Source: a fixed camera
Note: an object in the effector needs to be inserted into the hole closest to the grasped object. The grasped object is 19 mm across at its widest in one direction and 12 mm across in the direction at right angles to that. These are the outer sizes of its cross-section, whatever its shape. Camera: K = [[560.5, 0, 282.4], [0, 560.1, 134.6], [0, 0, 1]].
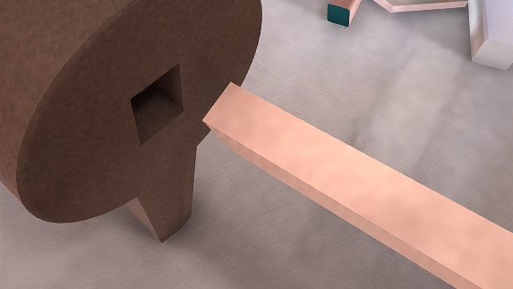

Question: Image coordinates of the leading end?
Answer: x=230, y=117
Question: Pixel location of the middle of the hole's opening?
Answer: x=159, y=106
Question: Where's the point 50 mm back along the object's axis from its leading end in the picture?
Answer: x=396, y=213
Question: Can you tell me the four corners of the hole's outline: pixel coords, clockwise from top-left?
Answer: x=130, y=99, x=179, y=62, x=183, y=111, x=140, y=145
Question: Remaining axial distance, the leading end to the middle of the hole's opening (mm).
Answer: 15.2 mm
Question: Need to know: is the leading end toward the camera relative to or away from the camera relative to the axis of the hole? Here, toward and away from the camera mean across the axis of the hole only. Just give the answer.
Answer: away
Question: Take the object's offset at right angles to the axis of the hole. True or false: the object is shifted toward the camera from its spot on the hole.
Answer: False
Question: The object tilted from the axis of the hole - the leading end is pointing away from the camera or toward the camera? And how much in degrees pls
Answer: away, 13.3°
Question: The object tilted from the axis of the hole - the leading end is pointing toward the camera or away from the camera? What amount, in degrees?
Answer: away, 13.3°
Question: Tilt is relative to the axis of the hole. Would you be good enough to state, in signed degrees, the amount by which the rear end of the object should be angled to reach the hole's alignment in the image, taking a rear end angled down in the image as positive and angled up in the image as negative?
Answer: +8.0°
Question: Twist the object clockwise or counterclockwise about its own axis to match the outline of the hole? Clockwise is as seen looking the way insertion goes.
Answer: clockwise
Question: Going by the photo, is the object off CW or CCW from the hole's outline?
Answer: It's off 18.8° CCW.
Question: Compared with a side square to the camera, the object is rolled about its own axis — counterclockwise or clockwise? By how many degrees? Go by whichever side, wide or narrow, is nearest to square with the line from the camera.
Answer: clockwise, 10.9°
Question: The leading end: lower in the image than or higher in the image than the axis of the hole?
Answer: higher
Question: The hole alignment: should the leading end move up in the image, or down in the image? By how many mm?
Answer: down, 9.9 mm
